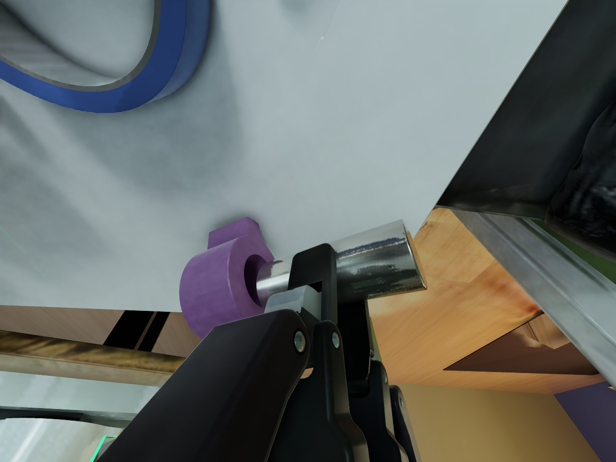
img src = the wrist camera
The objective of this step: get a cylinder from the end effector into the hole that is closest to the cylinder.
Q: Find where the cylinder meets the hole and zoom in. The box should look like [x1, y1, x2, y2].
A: [210, 150, 510, 450]
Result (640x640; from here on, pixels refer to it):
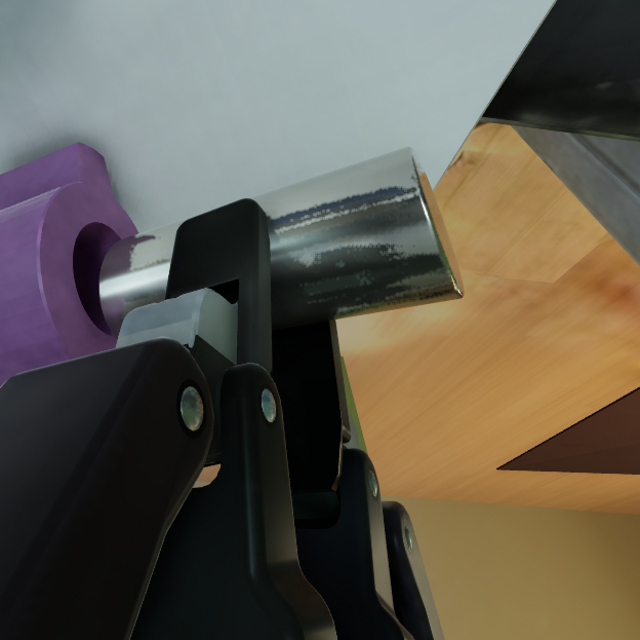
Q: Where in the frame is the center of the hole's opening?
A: (109, 277)
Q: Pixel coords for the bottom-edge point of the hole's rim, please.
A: (124, 334)
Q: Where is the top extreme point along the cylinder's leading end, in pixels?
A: (125, 238)
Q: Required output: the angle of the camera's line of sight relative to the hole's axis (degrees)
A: 59°
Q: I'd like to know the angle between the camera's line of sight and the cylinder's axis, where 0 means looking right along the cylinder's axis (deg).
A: 50°
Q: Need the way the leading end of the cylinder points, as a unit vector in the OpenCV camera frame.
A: [-0.83, 0.31, 0.46]
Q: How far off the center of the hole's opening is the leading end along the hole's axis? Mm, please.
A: 8.4 mm
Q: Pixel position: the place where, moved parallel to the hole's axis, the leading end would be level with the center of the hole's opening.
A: (113, 300)
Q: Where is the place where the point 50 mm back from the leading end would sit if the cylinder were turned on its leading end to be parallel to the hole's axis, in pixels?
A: (304, 242)
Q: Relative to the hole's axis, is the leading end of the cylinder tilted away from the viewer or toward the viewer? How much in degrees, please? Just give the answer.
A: Away, 12°
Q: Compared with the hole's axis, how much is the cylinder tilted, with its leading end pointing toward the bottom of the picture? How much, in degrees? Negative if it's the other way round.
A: -2
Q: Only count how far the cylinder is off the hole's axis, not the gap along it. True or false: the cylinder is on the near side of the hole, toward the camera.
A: True
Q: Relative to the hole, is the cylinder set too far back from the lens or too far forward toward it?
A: Too far forward toward the lens, 1.0 mm.
